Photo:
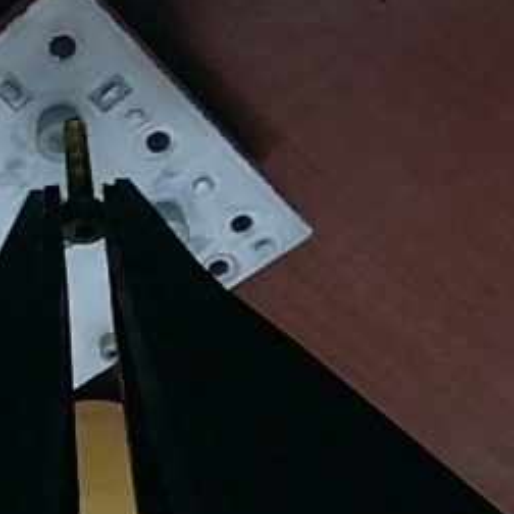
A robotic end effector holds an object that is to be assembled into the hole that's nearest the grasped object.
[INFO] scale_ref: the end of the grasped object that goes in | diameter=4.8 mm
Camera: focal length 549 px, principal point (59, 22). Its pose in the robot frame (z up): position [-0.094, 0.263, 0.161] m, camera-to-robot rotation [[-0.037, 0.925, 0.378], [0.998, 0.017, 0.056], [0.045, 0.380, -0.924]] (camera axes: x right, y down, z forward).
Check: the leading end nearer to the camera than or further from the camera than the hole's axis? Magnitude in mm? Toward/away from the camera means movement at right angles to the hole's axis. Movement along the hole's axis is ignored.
3.3 mm further
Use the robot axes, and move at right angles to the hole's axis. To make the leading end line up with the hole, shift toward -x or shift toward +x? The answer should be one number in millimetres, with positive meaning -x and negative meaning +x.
3.2
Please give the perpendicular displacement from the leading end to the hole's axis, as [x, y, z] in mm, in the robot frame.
[-3.2, -0.8, 0.0]
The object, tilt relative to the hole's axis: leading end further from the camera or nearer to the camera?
Nearer
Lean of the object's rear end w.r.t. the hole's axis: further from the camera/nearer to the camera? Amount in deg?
14° further
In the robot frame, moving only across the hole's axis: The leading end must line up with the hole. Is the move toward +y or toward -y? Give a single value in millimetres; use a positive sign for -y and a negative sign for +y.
0.8
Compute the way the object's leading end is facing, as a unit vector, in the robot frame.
[-0.24, -0.02, -0.97]
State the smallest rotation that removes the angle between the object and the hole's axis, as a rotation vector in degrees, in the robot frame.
[1, -14, 0]
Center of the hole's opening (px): (62, 47)
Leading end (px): (73, 123)
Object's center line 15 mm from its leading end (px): (79, 184)
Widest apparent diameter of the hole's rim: 26 px
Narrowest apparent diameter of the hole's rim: 23 px
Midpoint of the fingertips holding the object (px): (82, 212)
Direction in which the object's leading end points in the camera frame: [-0.05, -0.59, 0.80]
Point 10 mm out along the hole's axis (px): (65, 65)
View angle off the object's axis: 47°
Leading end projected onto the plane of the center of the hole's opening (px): (65, 58)
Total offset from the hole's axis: 3.3 mm
